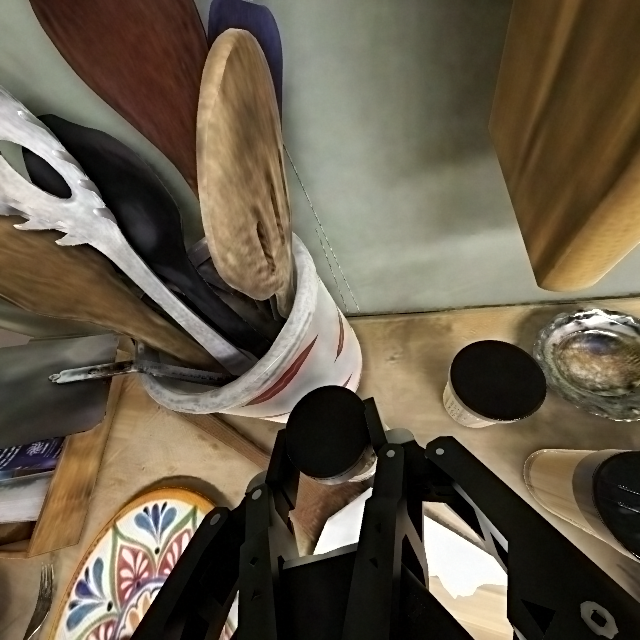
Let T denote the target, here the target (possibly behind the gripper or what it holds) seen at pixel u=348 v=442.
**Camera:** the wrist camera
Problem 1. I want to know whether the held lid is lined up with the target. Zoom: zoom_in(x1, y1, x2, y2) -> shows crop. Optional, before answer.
zoom_in(240, 360, 420, 540)
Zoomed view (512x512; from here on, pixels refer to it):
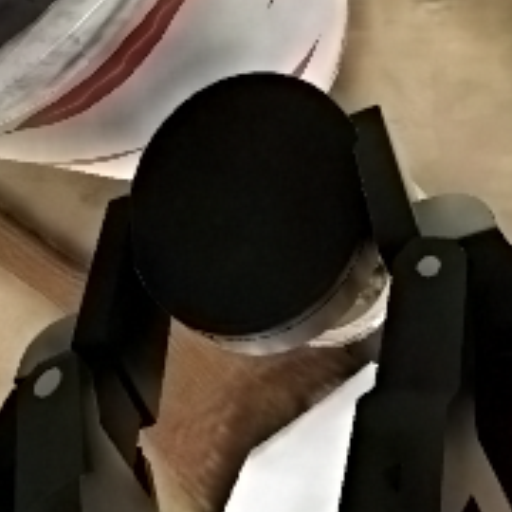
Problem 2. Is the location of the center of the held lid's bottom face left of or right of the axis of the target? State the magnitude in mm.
Left, 0.3 mm
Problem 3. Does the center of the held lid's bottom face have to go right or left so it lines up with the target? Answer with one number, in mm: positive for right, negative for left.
0.3
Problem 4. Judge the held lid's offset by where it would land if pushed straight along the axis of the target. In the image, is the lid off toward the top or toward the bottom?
Top
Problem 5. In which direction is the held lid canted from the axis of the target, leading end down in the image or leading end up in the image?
Down
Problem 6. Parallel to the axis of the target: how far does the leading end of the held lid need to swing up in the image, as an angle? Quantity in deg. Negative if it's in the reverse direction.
17
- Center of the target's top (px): (308, 234)
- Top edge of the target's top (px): (304, 135)
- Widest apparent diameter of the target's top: 210 px
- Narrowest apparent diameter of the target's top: 182 px
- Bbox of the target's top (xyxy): [220, 135, 403, 345]
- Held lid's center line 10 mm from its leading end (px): (246, 193)
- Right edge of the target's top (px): (404, 234)
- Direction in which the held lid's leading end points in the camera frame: [0.37, 0.66, 0.66]
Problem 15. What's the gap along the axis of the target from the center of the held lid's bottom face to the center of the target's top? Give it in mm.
Unclear when looking along the axis: about 27 to 48 mm. A side view would settle it.
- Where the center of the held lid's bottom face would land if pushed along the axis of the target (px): (306, 215)
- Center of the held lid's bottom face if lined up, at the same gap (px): (265, 233)
